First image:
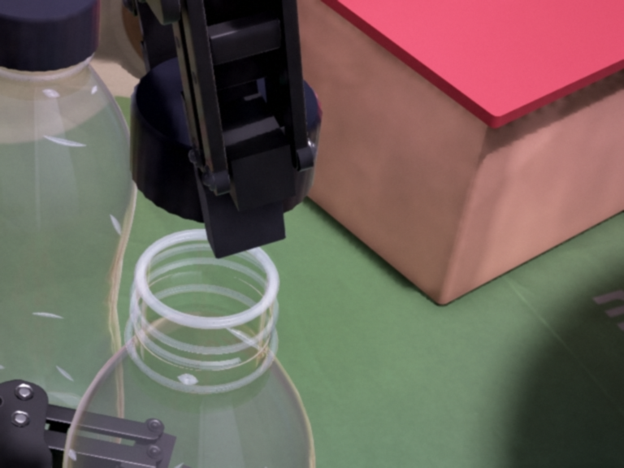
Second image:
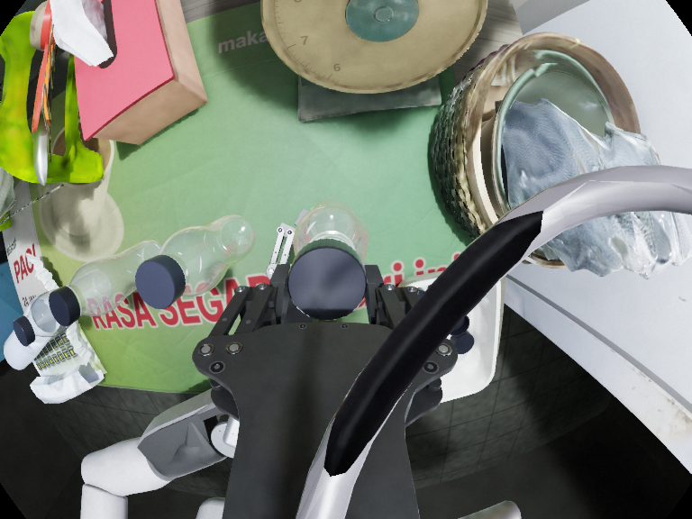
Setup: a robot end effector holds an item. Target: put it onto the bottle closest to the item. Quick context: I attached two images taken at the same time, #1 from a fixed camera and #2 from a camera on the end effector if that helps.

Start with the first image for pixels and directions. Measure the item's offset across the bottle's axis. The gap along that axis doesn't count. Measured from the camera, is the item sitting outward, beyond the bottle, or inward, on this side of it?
Outward
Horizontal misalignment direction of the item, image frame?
right
